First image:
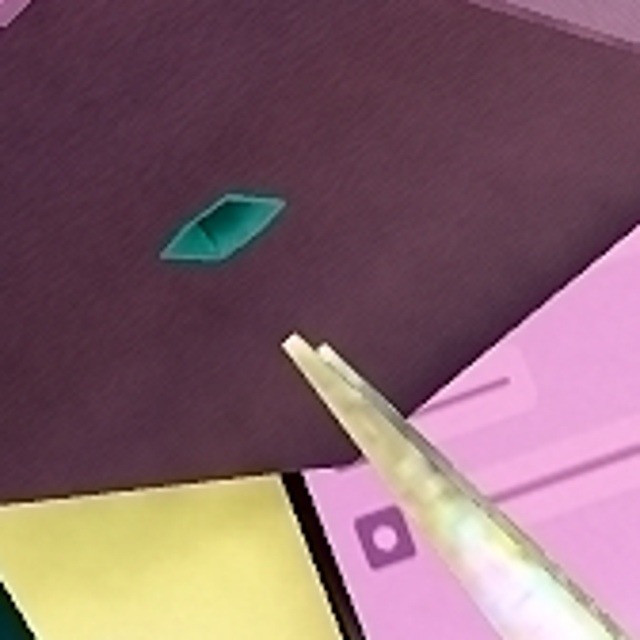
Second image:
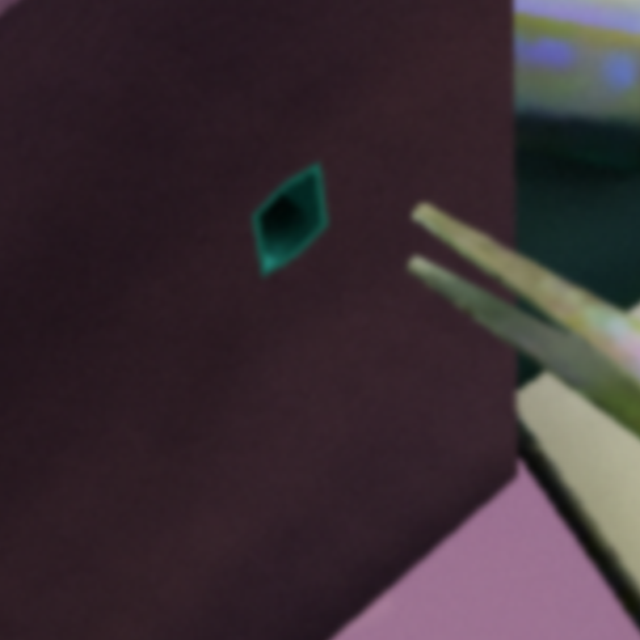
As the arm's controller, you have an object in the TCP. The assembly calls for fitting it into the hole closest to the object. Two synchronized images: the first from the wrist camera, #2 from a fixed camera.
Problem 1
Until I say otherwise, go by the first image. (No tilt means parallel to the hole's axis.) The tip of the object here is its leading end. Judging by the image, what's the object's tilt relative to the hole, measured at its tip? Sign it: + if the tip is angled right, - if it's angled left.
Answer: -5°

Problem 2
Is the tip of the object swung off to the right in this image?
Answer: No.

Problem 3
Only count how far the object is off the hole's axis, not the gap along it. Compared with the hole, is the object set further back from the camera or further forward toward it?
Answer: Further forward

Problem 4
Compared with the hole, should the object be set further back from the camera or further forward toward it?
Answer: Further back

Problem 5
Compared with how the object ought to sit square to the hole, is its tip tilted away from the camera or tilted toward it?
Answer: Away from the camera

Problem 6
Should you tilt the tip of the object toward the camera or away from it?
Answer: toward

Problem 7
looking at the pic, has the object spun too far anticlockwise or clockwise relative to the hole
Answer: clockwise
